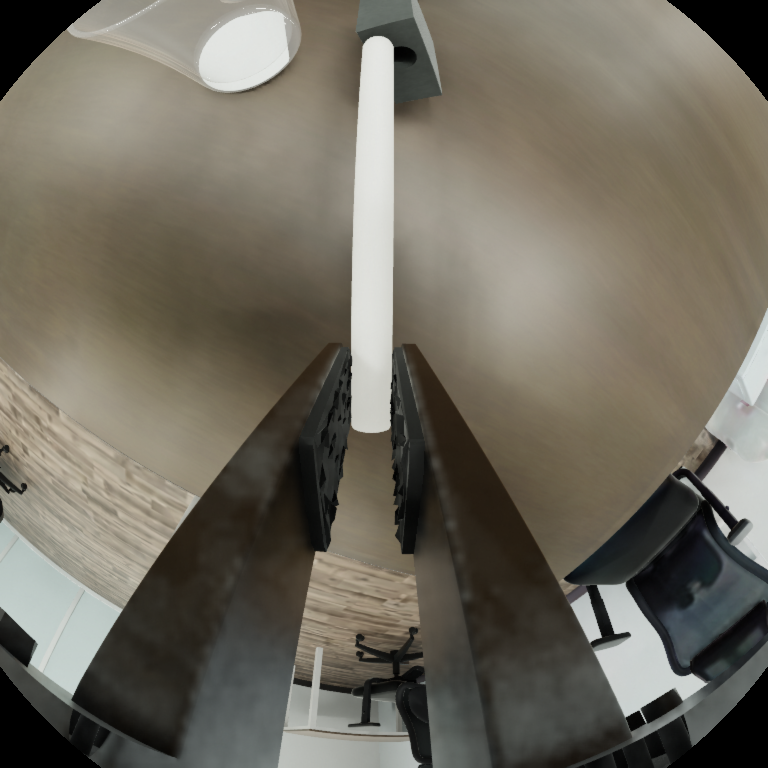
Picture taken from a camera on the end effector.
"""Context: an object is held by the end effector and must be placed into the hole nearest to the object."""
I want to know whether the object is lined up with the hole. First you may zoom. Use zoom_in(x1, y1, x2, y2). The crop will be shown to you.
zoom_in(300, 0, 430, 130)
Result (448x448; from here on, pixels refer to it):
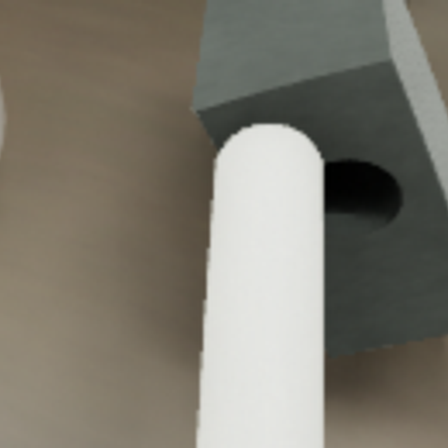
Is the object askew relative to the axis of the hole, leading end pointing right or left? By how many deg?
1 degree right
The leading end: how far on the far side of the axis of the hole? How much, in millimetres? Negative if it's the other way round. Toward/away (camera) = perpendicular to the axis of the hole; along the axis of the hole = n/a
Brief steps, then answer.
Leading end at (269, 149), hole at (349, 198)
Gap along the axis ≈ 1.5 mm
Pushed straight in, it lands at (269, 143)
Its miss has a component of 55.8 px toward the camera
Scale that way ≈ 6.77 px/mm
Offset = 55.8 / 6.77 = 8.2 mm
=> -8.2
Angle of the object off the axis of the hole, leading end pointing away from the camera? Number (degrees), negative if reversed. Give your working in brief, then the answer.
If it were straight, the object would be seen about 30° from end-on
It's seen about 40° from end-on
Its tail end leans 40 - 30 = 10° away from the camera, so its leading end points toward the camera
=> -10
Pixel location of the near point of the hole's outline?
(349, 159)
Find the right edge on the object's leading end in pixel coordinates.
(317, 149)
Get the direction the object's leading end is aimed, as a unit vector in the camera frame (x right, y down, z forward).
[0.01, -0.99, -0.17]
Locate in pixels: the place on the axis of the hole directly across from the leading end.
(349, 205)
